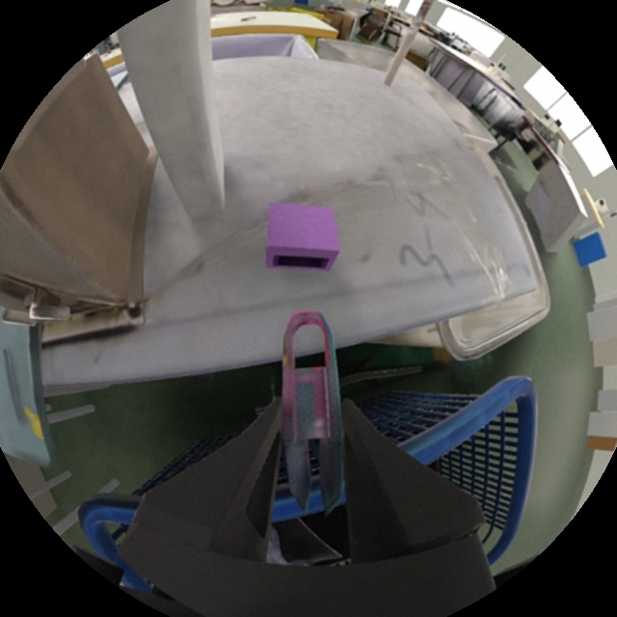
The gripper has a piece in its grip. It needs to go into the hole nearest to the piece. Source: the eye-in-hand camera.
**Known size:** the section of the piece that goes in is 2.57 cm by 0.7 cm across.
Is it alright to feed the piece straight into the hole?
No. Swing the piece's back end 8° further from the camera, pivoting on its leading end. Turn it 18° clockwise, as seen from its back end. Shift the piece 0.0023 m to the left. Then slide it straight in.
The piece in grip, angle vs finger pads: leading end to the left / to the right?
left
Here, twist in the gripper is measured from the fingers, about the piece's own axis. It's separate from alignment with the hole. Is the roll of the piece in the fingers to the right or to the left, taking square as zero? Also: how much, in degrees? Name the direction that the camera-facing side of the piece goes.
left, 7°
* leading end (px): x=307, y=314
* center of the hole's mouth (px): x=300, y=261
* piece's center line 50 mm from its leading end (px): x=311, y=405
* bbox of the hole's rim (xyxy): [277, 256, 324, 267]
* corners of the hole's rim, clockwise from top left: x=278, y=256, x=324, y=258, x=321, y=267, x=277, y=265
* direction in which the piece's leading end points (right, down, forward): [-0.04, -0.86, 0.51]
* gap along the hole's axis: 0.0350 m
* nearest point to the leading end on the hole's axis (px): x=303, y=314
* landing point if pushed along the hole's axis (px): x=304, y=261
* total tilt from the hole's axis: 8°
